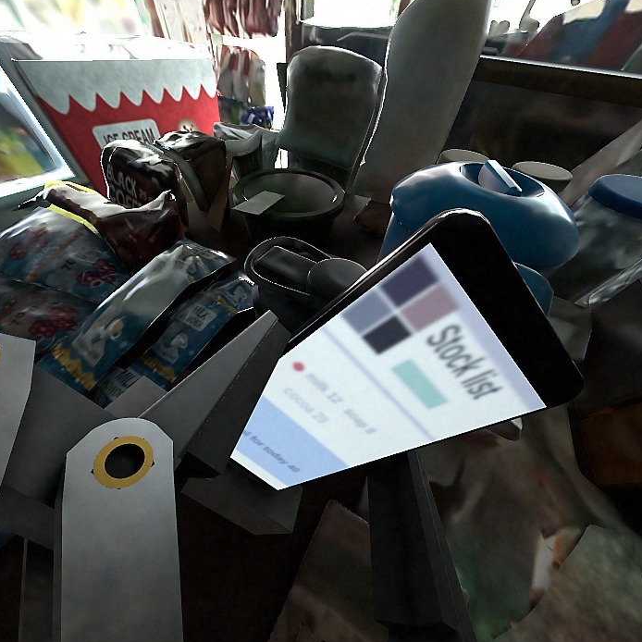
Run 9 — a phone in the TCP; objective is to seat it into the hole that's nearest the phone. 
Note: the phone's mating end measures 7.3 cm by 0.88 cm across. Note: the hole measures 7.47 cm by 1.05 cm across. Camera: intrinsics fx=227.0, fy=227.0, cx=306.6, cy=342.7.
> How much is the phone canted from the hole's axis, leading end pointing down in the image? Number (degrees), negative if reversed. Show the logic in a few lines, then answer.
Leading end at (234, 456)
50 mm back along its center line: (286, 430)
If it were straight, that would be at (284, 435)
The difference has a component of 3.8 px up in the image
At about 2.1 px/mm, that's 3.8 / 2.1 = 1.8 mm
Its rear end leans asin(1.8 / 50) = 2° that way, so its leading end points down in the image
Final answer: 2

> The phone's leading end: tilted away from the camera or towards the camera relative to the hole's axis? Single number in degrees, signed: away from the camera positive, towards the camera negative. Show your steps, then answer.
Leading end at (234, 456)
50 mm back along its center line: (286, 430)
If it were straight, that would be at (284, 435)
The difference has a component of 4.0 px away from the camera
At about 1.54 px/mm, that's 4.0 / 1.54 = 2.6 mm
Its rear end leans asin(2.6 / 50) = 3° that way, so its leading end points towards the camera
Final answer: -3
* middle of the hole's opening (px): (235, 456)
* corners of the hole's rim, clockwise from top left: (191, 416), (281, 478), (275, 494), (179, 431)
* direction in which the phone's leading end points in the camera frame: [-0.69, 0.52, 0.50]
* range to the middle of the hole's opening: 16.7 cm
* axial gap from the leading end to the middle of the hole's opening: 3.3 mm
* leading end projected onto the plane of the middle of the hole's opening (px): (232, 457)
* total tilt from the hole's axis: 4°
